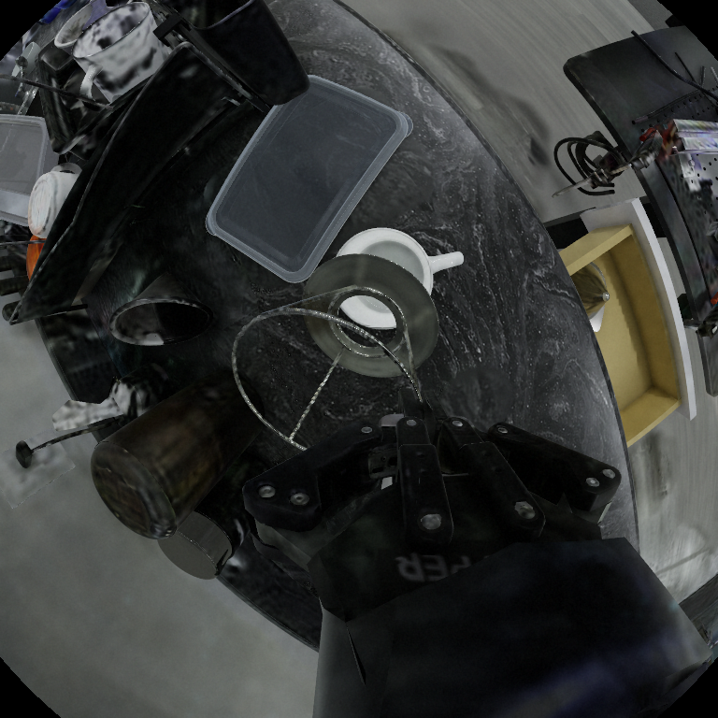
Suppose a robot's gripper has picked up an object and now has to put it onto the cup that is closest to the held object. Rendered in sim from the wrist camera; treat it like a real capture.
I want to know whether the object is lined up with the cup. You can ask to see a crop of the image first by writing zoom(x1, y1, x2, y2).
zoom(190, 120, 460, 390)
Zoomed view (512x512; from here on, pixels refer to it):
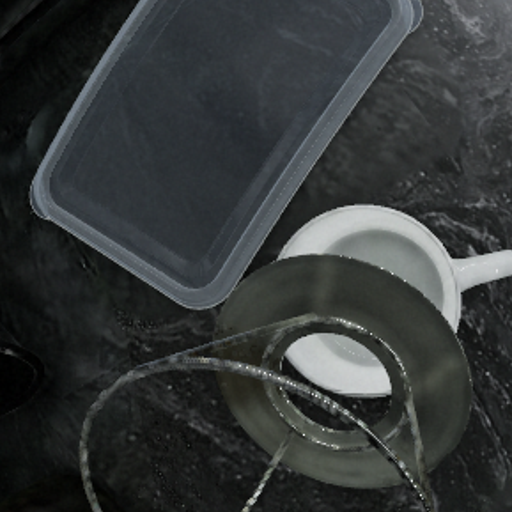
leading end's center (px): [335, 383]
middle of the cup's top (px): [363, 301]
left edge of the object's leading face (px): [214, 367]
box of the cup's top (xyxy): [267, 204, 461, 397]
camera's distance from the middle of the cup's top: 24.6 cm
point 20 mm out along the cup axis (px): [358, 303]
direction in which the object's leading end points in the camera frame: [0.33, -0.61, 0.72]
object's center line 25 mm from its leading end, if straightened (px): [326, 395]
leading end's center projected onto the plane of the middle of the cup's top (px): [343, 372]
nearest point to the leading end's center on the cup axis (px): [357, 304]
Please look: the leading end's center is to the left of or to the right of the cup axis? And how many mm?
7.7 mm left
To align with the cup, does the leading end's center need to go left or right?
right
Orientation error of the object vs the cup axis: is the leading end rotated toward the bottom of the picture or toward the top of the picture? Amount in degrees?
22° up
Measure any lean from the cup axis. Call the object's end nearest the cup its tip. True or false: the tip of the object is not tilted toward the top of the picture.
False
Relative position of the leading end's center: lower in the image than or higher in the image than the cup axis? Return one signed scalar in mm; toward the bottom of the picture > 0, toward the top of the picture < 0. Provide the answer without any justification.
+28.9
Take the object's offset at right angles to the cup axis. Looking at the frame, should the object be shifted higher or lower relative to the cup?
Higher
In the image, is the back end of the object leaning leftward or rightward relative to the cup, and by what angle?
Leftward, 12°
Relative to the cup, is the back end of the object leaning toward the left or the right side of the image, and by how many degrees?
Toward the left side, 12 degrees
